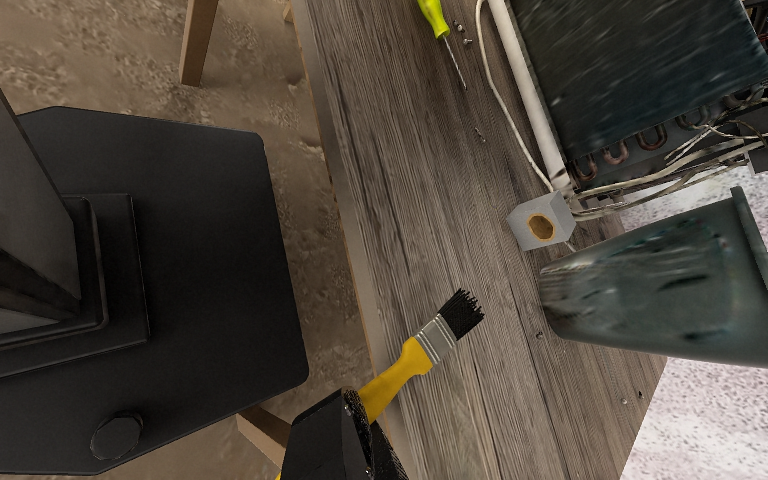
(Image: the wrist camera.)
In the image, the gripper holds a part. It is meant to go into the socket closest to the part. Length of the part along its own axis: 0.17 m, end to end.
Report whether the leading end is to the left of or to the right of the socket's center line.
Left
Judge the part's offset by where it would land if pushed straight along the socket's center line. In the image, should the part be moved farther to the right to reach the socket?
Yes
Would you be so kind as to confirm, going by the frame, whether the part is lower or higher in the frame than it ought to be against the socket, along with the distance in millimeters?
Higher, 12.1 mm
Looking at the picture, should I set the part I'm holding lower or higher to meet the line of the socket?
lower
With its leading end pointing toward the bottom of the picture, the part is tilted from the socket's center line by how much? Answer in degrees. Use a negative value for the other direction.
-10
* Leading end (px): [472, 302]
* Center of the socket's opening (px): [541, 227]
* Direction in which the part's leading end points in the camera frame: [0.74, -0.51, 0.44]
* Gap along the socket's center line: 176.0 mm
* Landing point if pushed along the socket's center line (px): [537, 216]
